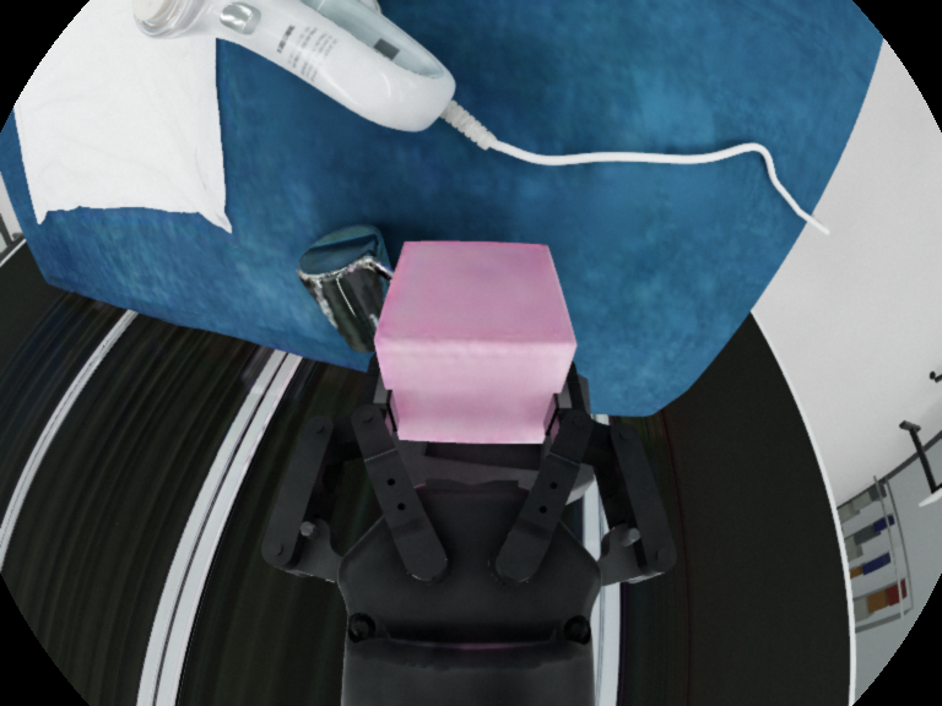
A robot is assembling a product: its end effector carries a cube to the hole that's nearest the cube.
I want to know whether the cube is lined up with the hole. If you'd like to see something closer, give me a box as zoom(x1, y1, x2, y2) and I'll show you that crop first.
zoom(360, 230, 670, 540)
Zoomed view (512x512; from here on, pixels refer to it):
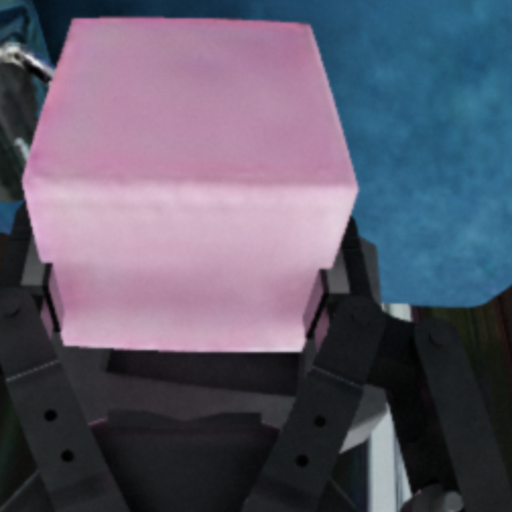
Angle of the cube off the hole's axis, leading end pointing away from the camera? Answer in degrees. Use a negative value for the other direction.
0
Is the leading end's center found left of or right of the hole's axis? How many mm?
Left, 11.0 mm
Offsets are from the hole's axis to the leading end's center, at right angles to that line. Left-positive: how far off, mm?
11.0 mm
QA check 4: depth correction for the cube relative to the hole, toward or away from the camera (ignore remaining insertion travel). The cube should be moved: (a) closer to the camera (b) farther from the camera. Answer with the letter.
b
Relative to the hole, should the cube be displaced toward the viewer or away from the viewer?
Away from the viewer
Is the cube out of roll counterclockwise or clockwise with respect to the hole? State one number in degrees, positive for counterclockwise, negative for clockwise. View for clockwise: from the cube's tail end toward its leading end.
7
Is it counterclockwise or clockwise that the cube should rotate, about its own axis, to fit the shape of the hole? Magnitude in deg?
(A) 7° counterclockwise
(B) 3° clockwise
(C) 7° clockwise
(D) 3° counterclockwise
C
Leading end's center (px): (184, 259)
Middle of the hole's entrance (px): (212, 302)
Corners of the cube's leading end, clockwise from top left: (89, 182), (280, 187), (302, 352), (63, 347)
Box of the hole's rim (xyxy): [98, 221, 307, 397]
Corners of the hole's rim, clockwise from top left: (135, 221), (307, 242), (304, 397), (98, 371)
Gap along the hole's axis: 30.8 mm
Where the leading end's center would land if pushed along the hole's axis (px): (181, 309)
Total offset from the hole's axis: 11.8 mm
